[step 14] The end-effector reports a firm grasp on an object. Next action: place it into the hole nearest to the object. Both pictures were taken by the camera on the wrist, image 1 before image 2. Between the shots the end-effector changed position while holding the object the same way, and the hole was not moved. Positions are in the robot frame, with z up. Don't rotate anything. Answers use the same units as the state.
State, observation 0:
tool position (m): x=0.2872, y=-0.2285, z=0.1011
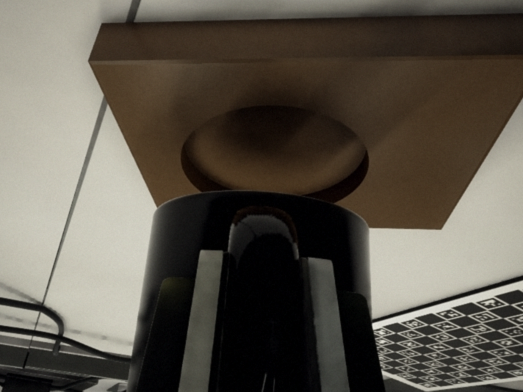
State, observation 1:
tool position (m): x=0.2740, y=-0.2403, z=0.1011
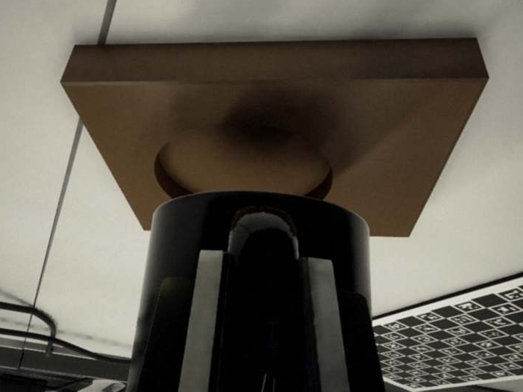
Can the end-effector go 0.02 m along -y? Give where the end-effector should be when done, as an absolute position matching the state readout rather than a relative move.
x=0.2740, y=-0.2603, z=0.1011

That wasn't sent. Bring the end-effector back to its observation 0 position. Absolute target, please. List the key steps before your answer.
Now at x=0.2740, y=-0.2403, z=0.1011
Move by x=0.0132, y=0.0118, z=0.0000
x: 0.2740 + 0.0132 = 0.2872
y: -0.2403 + 0.0118 = -0.2285
z: 0.1011 + 0.0000 = 0.1011
Final answer: x=0.2872, y=-0.2285, z=0.1011
